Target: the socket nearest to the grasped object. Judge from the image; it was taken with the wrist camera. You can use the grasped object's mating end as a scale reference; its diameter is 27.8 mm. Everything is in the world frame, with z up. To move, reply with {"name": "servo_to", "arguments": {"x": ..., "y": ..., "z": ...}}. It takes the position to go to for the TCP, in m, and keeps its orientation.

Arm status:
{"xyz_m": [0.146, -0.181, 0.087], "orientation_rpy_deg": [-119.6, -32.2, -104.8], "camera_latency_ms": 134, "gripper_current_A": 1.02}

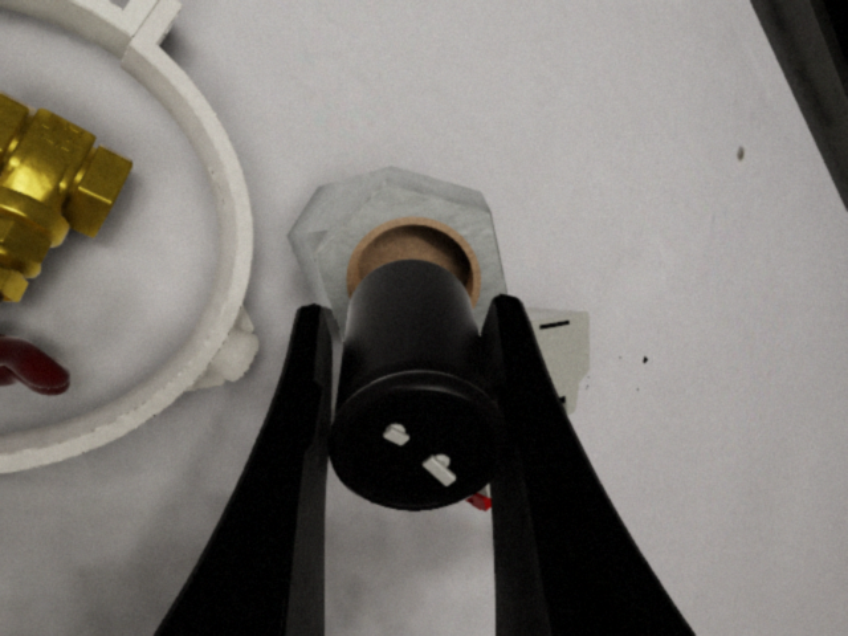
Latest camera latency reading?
134 ms
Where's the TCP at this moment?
[0.146, -0.181, 0.087]
